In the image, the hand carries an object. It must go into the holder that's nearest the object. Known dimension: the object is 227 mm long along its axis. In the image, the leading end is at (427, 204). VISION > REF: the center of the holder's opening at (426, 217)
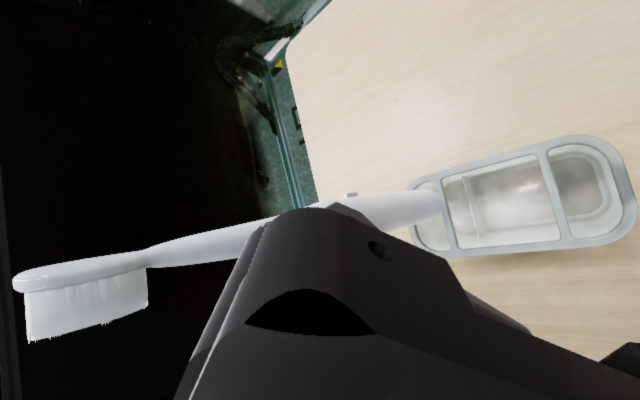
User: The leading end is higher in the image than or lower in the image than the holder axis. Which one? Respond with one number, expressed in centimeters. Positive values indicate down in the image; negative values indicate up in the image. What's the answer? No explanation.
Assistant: -1.1
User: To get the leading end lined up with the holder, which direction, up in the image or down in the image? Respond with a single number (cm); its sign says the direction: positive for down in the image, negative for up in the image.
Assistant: 1.1
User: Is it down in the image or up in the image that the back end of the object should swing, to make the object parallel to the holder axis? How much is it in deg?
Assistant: Down, 0.3°
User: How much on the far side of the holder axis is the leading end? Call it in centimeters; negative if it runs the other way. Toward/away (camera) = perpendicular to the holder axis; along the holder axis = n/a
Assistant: -1.7
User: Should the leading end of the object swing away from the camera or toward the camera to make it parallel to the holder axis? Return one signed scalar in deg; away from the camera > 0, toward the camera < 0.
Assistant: -0.5
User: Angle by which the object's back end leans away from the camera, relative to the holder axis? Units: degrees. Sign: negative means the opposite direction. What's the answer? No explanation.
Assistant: -0.5
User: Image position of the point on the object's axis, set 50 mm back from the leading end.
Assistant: (399, 209)
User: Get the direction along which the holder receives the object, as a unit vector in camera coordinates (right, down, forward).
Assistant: [0.67, -0.07, 0.74]
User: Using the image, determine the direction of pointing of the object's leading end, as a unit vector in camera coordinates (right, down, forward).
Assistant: [0.67, -0.06, 0.74]
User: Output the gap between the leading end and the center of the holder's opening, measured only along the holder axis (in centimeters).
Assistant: 3.2 cm
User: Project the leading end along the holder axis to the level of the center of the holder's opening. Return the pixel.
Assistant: (440, 201)
